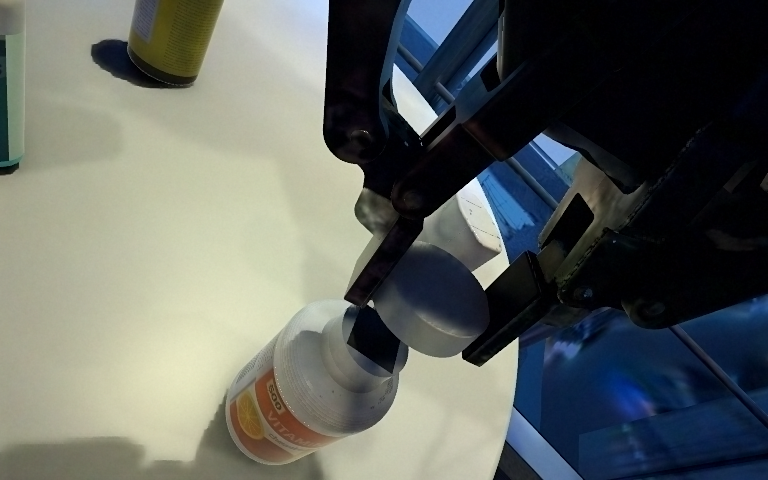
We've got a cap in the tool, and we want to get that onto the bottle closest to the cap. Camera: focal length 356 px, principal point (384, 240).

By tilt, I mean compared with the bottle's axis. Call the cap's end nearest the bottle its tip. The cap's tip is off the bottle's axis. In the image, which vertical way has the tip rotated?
Down

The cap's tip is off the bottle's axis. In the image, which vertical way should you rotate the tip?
Up

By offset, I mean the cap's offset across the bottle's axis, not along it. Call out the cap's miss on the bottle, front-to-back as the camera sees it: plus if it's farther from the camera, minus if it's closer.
+1.7 mm

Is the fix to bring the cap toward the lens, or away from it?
Toward the lens, 1.7 mm.

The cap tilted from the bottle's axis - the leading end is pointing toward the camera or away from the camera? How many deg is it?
2° away

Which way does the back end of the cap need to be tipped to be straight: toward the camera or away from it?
The back end needs to be tipped away from the camera.

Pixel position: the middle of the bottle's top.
(377, 336)

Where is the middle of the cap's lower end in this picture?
(422, 305)

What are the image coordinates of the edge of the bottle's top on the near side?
(350, 355)

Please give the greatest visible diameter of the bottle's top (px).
83

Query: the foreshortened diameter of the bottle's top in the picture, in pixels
59

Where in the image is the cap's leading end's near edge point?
(388, 328)

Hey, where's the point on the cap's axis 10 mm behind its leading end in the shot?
(438, 287)

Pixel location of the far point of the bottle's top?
(399, 320)

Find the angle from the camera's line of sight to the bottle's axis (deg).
44

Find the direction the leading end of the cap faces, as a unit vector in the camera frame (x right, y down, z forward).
[-0.46, 0.69, 0.56]

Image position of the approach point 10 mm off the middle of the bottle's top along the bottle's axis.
(392, 325)

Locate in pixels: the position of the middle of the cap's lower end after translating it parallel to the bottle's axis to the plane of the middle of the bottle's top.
(379, 334)
